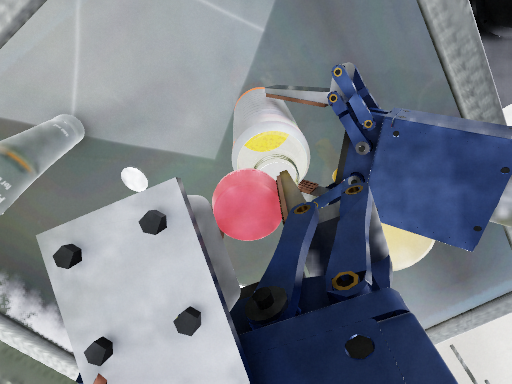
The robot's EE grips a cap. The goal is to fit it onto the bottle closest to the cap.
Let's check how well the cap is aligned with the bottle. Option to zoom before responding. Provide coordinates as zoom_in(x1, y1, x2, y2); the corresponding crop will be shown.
zoom_in(120, 110, 320, 310)
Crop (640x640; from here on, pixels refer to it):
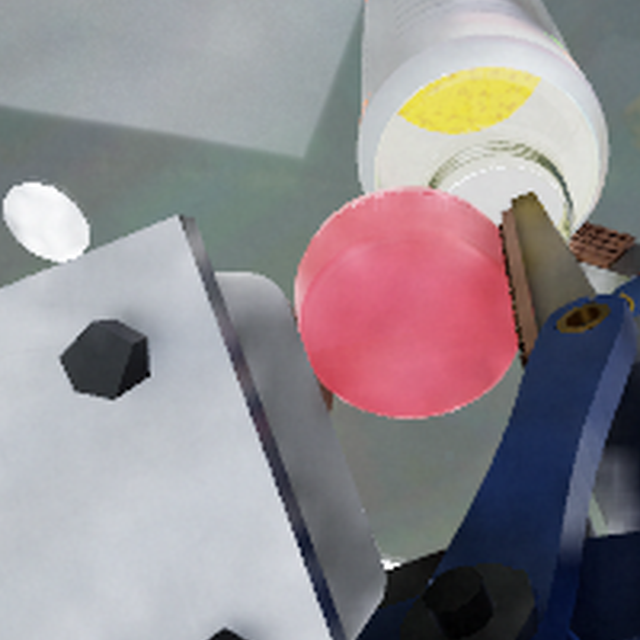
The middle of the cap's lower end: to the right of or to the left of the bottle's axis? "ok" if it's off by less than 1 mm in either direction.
Left
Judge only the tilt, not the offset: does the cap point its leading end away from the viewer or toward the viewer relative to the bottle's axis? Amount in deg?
0°
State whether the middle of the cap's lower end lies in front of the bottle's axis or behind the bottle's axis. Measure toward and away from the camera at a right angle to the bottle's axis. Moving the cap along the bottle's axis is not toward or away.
In front
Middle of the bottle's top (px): [500, 231]
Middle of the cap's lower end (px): [408, 277]
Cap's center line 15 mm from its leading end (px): [411, 322]
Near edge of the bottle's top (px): [492, 164]
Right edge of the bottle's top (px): [573, 220]
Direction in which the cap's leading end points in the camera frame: [-0.05, -0.49, 0.87]
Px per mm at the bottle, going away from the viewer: 4.3
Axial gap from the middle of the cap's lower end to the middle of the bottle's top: 25.8 mm
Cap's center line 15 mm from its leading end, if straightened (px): [411, 322]
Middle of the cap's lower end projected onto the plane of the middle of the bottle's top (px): [405, 213]
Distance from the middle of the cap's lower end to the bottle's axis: 19.9 mm
